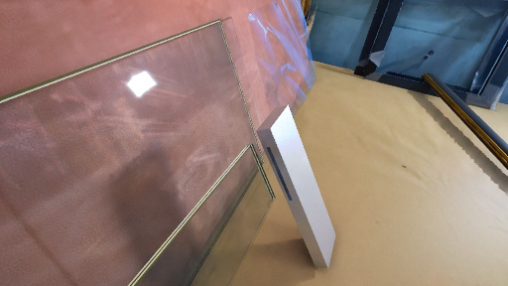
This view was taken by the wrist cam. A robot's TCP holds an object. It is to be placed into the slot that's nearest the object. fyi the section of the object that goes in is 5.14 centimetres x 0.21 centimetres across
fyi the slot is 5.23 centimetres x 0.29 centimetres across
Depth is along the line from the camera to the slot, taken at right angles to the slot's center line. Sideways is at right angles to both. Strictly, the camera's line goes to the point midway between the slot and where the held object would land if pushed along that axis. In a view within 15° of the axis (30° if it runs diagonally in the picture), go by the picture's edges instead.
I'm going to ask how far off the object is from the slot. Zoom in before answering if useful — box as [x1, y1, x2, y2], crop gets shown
[160, 46, 400, 286]
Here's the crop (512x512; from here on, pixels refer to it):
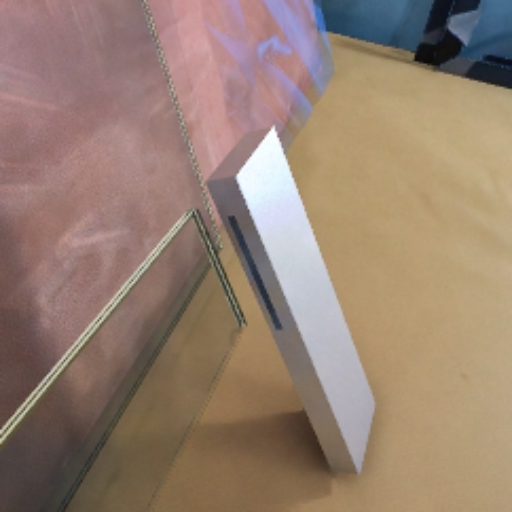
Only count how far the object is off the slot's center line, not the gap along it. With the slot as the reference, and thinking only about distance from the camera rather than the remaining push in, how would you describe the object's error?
Closer to the camera than the target
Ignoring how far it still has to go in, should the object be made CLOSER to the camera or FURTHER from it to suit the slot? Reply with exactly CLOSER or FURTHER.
FURTHER
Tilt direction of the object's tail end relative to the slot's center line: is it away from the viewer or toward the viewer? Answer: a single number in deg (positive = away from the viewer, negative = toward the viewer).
-1
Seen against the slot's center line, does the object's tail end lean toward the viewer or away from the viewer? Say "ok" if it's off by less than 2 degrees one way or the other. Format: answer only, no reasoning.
ok
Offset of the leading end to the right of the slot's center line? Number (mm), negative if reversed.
-12.3
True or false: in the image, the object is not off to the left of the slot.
False
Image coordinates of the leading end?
(221, 267)
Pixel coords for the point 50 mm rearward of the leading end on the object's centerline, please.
(154, 371)
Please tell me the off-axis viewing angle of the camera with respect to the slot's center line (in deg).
45 degrees
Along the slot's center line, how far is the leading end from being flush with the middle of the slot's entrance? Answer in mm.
8.2 mm
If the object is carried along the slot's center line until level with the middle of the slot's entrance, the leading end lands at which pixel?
(230, 253)
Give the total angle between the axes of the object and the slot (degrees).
1 degree
